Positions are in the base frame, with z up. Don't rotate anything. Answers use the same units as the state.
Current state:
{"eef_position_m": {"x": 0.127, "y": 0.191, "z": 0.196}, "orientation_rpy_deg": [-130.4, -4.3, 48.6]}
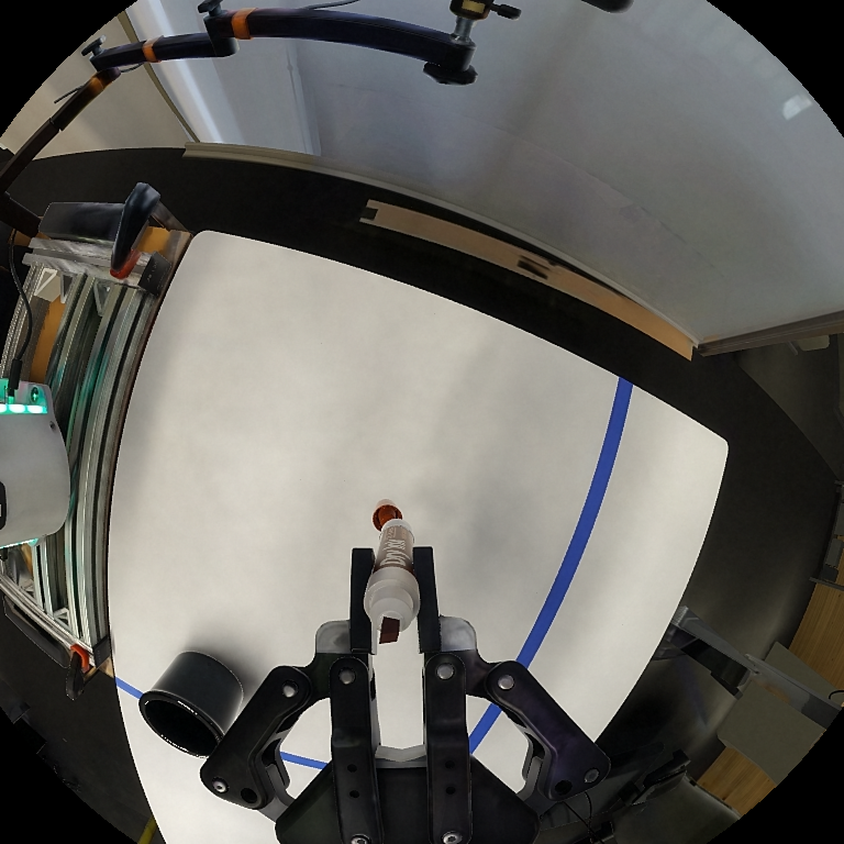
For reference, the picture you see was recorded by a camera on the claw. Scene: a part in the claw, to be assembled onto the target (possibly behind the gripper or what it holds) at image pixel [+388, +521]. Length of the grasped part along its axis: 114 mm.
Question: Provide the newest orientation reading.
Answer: [-130.4, -4.3, 48.6]

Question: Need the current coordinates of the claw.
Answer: {"x": 0.127, "y": 0.191, "z": 0.196}

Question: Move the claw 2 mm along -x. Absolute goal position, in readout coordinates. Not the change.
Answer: {"x": 0.125, "y": 0.191, "z": 0.196}
